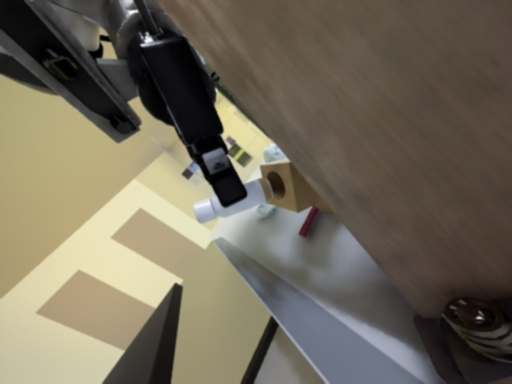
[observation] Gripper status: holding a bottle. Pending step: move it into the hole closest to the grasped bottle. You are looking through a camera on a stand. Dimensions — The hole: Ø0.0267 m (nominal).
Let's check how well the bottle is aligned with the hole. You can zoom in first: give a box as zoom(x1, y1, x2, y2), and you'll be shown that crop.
zoom(170, 140, 320, 290)
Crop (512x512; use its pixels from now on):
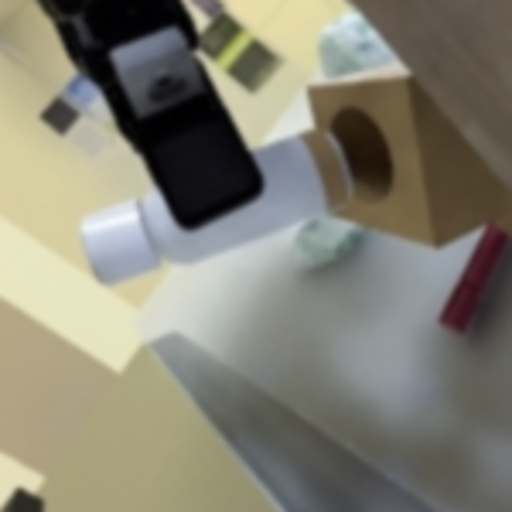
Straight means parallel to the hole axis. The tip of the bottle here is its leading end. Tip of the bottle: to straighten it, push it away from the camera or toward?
Away
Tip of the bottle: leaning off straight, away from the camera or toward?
Toward
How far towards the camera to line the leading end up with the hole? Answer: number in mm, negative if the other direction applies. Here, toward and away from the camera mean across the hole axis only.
0.2
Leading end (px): [336, 164]
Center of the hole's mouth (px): [358, 156]
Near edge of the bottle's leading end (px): [347, 161]
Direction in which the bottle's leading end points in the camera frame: [0.93, -0.33, 0.18]
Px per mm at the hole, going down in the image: 3.8
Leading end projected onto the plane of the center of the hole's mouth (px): [358, 157]
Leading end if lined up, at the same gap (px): [337, 164]
